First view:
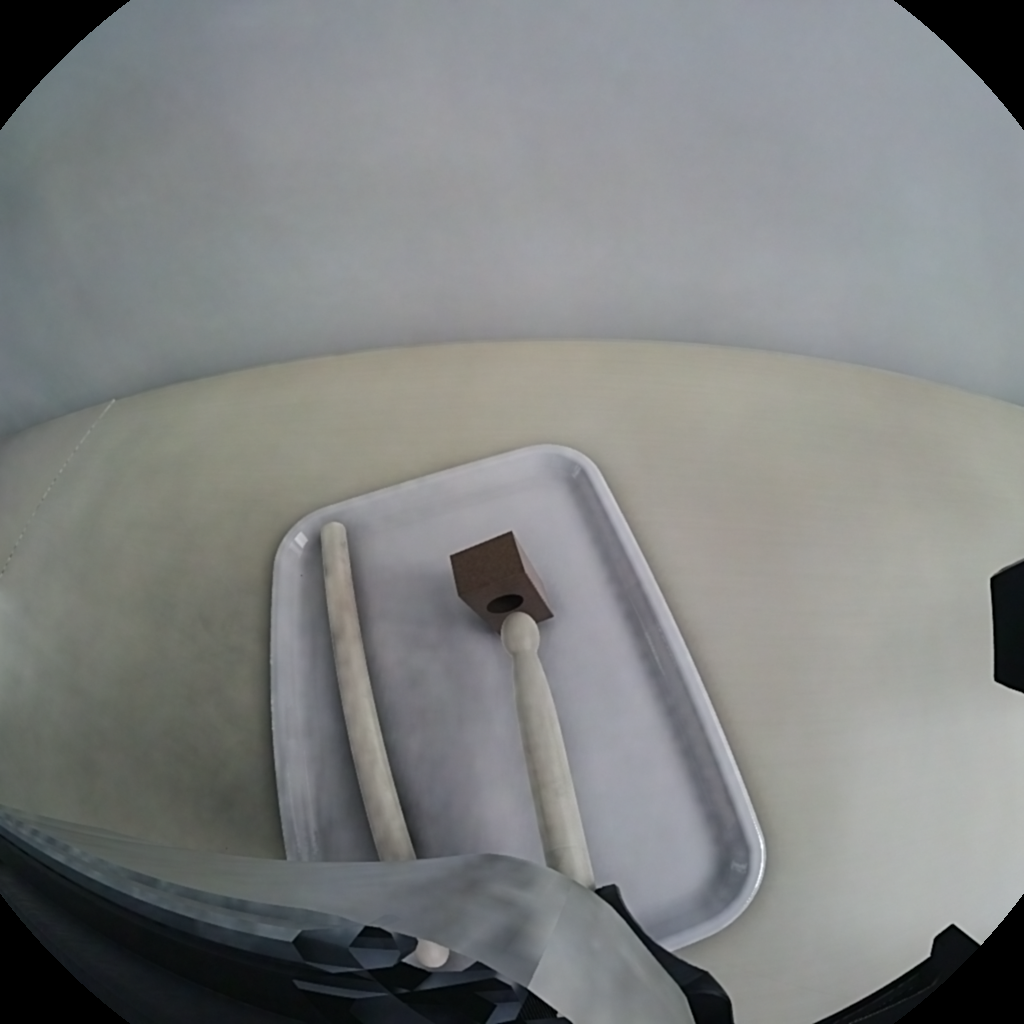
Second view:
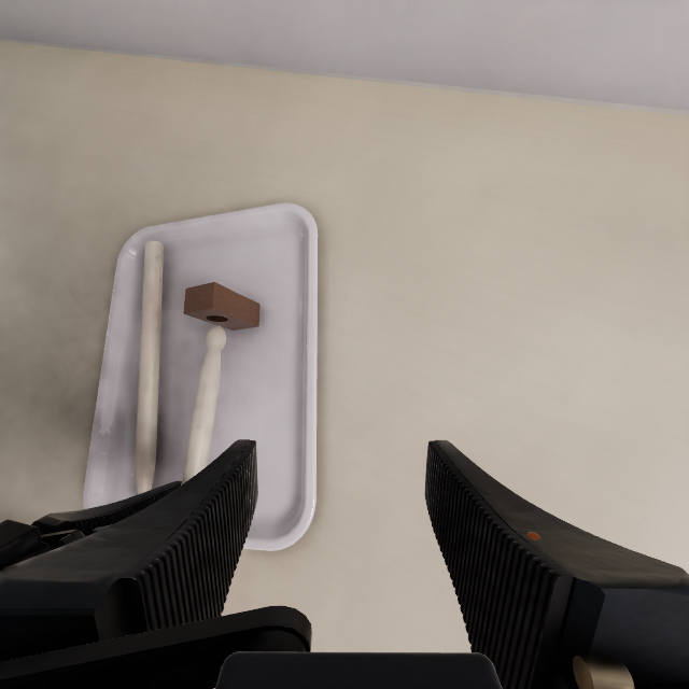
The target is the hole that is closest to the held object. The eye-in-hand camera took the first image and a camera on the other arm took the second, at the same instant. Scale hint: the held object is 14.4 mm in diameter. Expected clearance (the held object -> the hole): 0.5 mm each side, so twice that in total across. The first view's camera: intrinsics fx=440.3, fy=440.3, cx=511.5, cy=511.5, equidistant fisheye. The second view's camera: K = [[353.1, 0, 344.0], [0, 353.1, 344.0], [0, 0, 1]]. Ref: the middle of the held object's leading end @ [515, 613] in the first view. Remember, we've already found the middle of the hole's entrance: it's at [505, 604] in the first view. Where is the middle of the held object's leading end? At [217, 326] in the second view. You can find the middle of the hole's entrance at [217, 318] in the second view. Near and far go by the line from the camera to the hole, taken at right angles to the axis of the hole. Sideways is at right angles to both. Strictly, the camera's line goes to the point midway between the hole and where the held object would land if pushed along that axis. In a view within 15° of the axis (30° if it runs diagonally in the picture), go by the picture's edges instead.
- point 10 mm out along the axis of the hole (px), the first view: [511, 626]
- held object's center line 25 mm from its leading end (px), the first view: [527, 673]
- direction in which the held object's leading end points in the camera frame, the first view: [-0.17, -0.76, 0.62]
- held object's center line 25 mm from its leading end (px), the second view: [212, 360]
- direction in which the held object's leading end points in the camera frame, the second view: [0.07, -0.97, 0.22]
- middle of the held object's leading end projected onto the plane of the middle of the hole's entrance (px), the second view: [218, 317]
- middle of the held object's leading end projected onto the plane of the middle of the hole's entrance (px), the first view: [511, 598]

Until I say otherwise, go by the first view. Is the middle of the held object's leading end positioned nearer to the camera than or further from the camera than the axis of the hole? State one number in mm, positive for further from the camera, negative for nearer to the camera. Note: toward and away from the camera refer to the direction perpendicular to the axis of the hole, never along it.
-3.1

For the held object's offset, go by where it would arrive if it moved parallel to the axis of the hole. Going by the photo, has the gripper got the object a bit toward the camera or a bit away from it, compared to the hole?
A bit toward the camera, 3.1 mm.

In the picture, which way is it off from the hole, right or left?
right

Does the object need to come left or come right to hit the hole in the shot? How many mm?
Left, 3.0 mm

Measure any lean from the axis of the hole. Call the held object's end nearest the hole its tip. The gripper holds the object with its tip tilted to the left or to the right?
The tip is tilted to the right.
